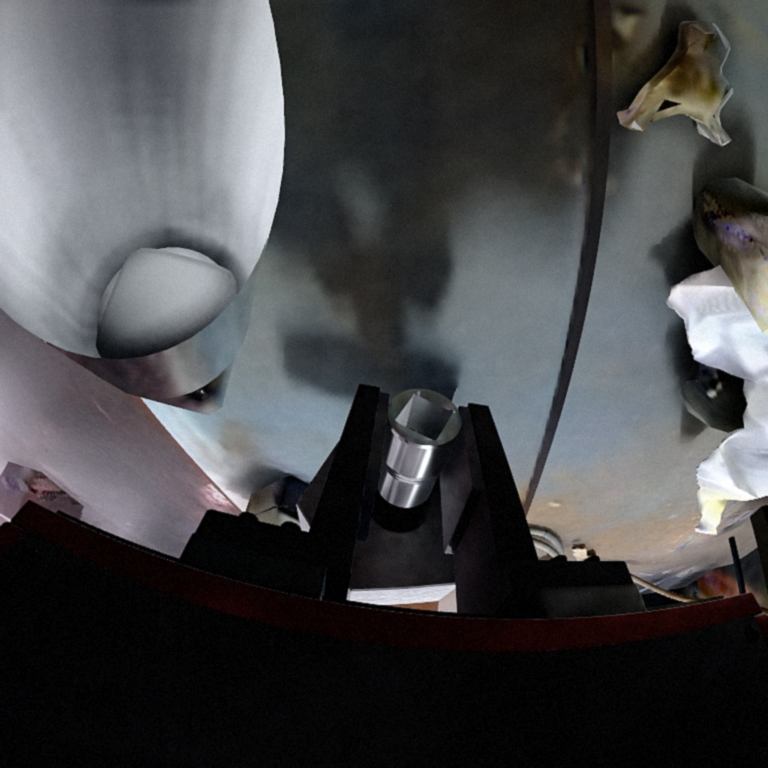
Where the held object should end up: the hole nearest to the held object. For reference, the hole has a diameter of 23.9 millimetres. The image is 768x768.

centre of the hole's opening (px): [399, 502]
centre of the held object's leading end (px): [404, 484]
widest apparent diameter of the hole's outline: 65 px
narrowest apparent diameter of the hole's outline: 58 px
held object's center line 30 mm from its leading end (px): [419, 432]
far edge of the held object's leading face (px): [411, 463]
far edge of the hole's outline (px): [408, 476]
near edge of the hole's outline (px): [388, 530]
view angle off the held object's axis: 33°

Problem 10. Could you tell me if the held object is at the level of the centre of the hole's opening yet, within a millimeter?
no
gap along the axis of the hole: 8.4 mm
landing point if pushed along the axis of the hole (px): [400, 494]

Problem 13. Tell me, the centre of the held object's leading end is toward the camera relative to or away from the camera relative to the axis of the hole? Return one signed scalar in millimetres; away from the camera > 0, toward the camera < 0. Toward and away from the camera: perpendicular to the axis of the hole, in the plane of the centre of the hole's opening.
3.5

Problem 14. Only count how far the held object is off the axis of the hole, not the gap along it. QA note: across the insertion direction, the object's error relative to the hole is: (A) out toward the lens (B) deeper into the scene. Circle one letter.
B

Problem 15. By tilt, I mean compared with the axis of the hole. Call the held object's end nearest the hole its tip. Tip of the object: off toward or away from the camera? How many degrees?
Toward, 4°

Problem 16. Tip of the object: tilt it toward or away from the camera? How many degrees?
Away, 4°
